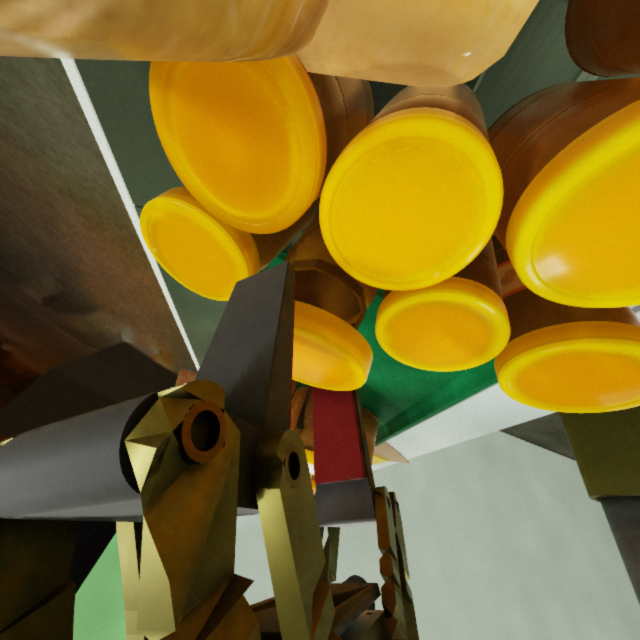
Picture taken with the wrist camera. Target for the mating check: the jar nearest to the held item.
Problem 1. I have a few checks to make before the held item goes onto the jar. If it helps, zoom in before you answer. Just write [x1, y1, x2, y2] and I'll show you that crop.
[210, 200, 430, 420]
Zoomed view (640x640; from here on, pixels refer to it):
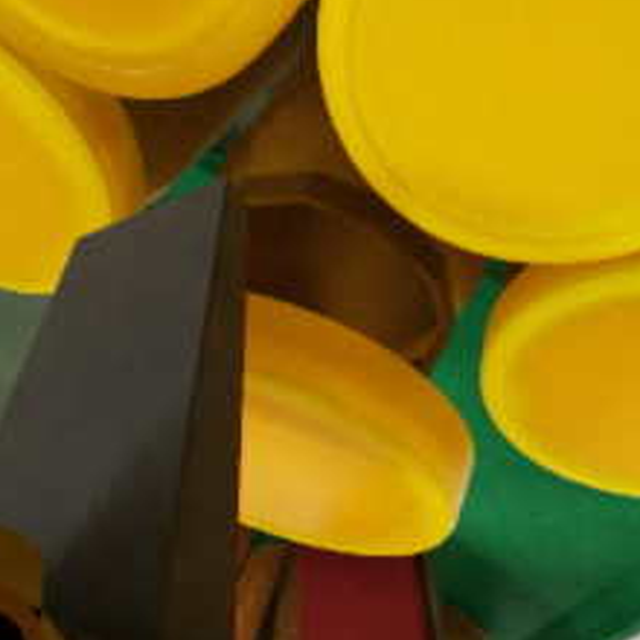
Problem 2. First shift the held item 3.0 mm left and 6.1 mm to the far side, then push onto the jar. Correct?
No. Swing the held item's tail end 9° to the near side, pivoting on its leading end. Then make that move, and push it straight on.
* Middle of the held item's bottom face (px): (283, 413)
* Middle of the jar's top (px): (307, 313)
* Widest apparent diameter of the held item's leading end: 389 px
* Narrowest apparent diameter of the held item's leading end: 168 px
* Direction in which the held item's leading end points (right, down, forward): [0.32, -0.79, 0.51]
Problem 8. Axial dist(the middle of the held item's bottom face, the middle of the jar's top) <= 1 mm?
No
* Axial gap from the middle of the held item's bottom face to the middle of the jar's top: 26.6 mm
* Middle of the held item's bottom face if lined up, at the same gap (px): (257, 425)
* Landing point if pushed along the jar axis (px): (332, 299)
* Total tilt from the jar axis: 9°
